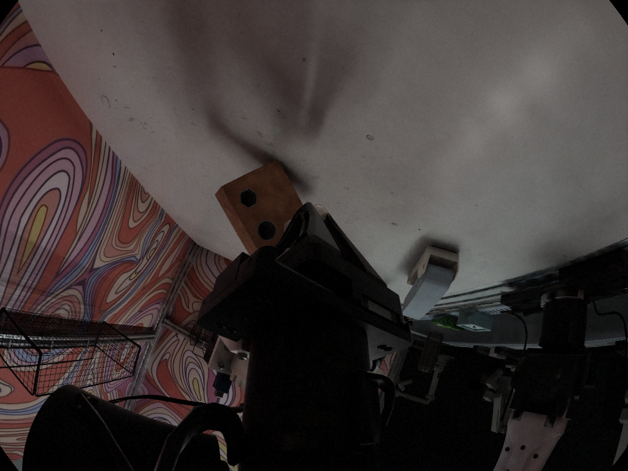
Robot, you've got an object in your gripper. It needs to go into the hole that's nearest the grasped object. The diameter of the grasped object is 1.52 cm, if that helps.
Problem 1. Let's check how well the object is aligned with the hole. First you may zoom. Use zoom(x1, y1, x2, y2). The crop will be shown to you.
zoom(230, 170, 340, 280)
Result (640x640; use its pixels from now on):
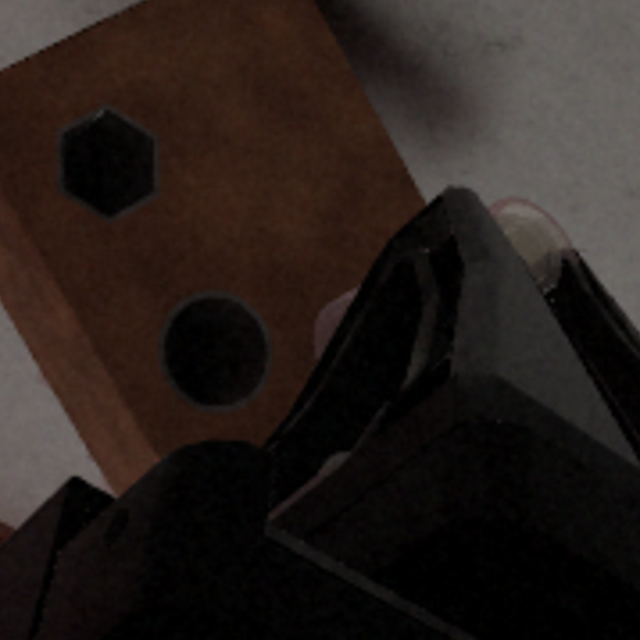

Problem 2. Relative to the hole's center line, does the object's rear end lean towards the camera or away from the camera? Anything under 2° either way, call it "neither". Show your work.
If it were straight, the object would be seen about 29° from end-on
It's seen about 42° from end-on
Its rear end leans 42 - 29 = 13° away from the camera, so its leading end points towards the camera
=> away

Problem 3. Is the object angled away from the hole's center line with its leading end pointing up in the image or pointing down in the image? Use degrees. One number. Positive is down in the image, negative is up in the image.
9

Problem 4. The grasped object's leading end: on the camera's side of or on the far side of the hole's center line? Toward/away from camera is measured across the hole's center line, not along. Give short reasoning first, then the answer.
Leading end at (358, 350), hole at (216, 351)
Gap along the axis ≈ 31.0 mm
Pushed straight in, it lands at (266, 373)
Its miss has a component of 42.1 px away from the camera
Scale that way ≈ 5.85 px/mm
Offset = 42.1 / 5.85 = 7.2 mm
=> far side
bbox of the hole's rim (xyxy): [164, 297, 266, 406]
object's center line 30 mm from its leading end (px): (499, 271)
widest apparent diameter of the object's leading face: 109 px
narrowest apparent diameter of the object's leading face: 81 px
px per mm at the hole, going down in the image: 6.5
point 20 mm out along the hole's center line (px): (269, 334)
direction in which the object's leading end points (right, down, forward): [-0.65, 0.31, 0.70]
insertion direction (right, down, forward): [-0.54, 0.10, 0.84]
